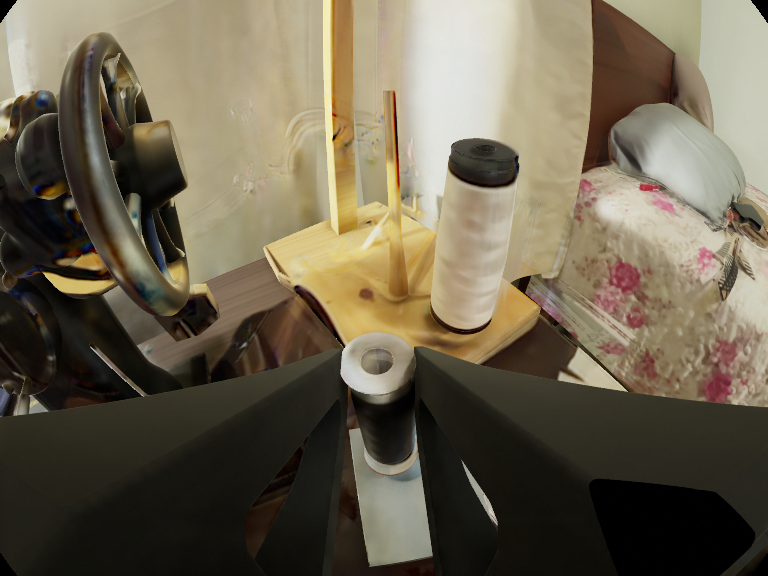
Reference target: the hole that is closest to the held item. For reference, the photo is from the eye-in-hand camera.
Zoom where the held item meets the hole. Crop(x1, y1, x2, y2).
crop(280, 310, 520, 550)
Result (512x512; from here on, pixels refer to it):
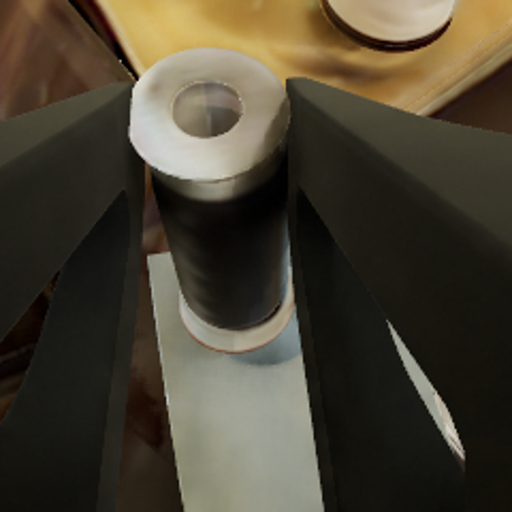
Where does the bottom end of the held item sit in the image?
[236, 305]
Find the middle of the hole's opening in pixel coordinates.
[263, 312]
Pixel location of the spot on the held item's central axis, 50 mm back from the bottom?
[210, 164]
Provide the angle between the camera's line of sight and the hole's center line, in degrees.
20°
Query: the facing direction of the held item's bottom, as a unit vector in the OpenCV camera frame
[0.08, 0.76, 0.65]
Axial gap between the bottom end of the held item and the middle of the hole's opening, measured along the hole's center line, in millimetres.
13.9 mm
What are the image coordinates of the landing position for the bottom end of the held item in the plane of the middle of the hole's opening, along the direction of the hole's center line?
[240, 328]
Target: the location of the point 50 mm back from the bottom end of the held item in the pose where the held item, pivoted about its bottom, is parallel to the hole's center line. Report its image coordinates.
[212, 162]
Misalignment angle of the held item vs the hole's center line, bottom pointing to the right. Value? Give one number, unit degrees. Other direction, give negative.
0
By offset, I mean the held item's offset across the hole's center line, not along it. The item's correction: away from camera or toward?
Away from the camera.
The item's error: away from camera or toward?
Toward the camera.
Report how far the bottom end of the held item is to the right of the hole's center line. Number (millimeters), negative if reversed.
-5.0
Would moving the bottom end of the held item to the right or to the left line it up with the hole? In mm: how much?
Right, 5.0 mm
